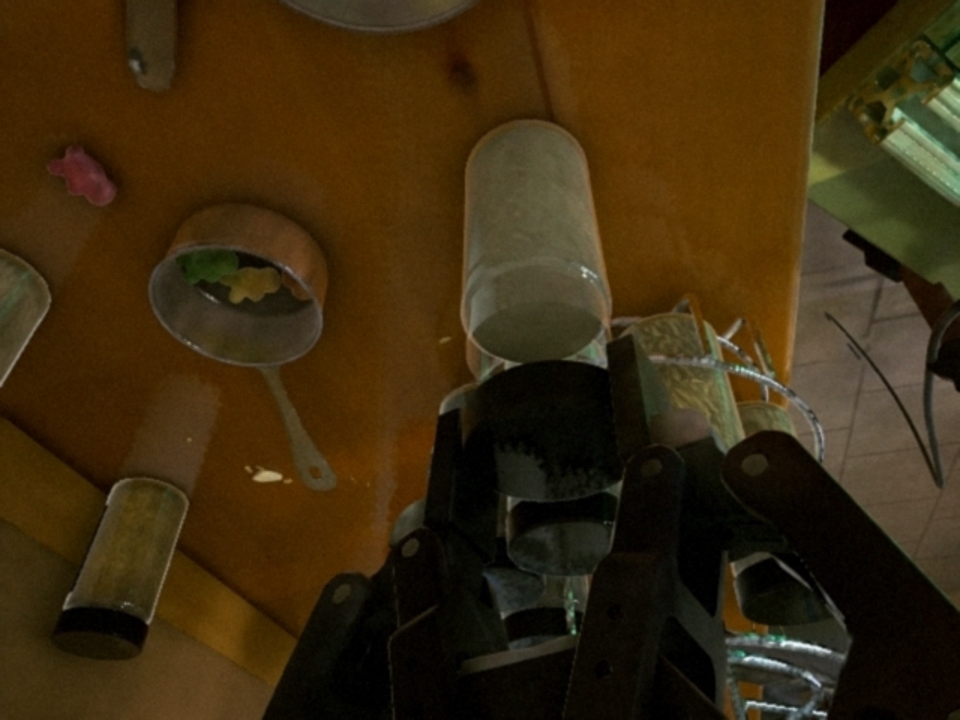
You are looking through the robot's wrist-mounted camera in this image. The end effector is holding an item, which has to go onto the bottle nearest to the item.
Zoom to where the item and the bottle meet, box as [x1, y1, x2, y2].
[380, 240, 660, 520]
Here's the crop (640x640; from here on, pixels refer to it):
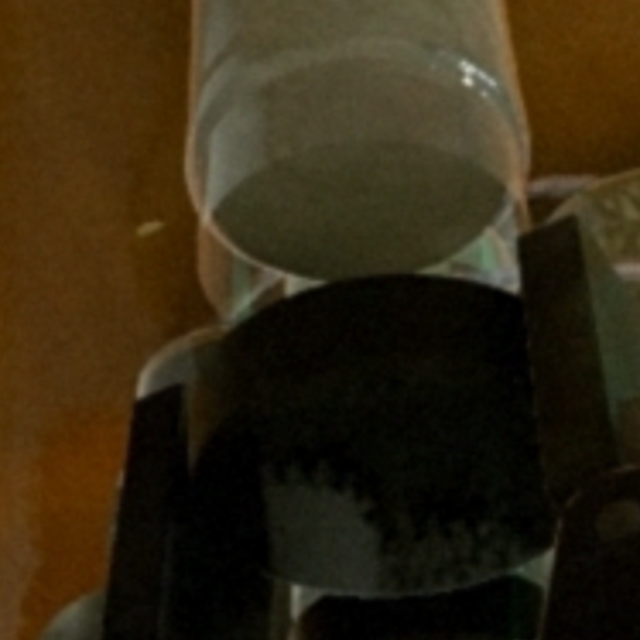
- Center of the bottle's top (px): [358, 184]
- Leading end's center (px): [388, 403]
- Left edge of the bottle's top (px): [209, 196]
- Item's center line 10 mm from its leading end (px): [395, 477]
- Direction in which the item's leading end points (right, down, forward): [-0.01, -0.75, 0.66]
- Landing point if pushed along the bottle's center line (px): [372, 198]
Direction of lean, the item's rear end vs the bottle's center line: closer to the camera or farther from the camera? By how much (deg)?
0 degrees
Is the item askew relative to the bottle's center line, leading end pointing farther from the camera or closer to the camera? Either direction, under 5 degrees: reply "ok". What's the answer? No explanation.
ok
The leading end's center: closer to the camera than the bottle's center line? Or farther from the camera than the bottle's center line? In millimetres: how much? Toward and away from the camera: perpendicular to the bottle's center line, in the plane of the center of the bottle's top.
Farther, 2.7 mm
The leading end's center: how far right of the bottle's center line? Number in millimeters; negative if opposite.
1.6
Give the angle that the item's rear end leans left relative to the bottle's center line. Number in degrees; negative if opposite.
-1
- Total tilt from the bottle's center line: 1 degree
